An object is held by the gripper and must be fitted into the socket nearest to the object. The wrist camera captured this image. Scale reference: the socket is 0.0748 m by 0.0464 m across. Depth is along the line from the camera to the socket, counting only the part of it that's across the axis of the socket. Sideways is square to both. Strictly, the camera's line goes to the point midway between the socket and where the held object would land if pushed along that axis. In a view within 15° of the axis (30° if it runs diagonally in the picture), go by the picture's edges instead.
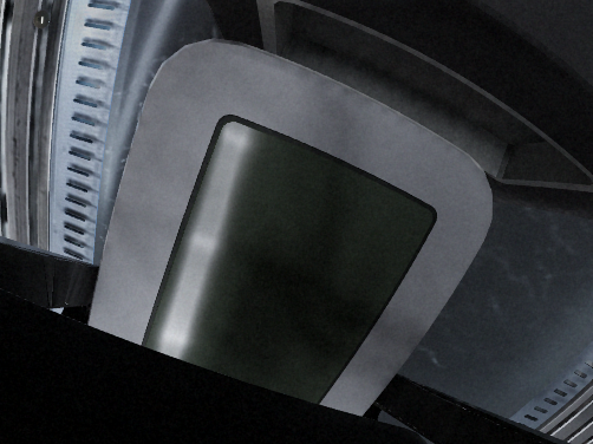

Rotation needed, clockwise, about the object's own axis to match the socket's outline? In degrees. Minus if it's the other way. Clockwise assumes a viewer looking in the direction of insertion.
-7
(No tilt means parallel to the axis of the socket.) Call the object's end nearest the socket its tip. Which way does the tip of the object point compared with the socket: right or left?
Right
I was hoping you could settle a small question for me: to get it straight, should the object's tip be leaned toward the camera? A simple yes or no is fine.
No
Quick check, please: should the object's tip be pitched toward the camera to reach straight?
No
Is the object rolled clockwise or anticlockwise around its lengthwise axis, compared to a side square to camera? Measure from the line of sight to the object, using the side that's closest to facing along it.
clockwise
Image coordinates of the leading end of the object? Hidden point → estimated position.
x=343, y=95
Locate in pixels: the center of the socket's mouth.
x=424, y=106
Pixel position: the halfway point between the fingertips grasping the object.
x=233, y=343
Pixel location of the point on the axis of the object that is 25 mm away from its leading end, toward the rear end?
x=302, y=189
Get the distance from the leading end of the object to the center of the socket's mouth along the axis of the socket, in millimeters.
6.1
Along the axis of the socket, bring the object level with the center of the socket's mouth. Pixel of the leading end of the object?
x=352, y=73
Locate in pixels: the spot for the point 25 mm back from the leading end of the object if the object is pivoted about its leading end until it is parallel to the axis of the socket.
x=304, y=192
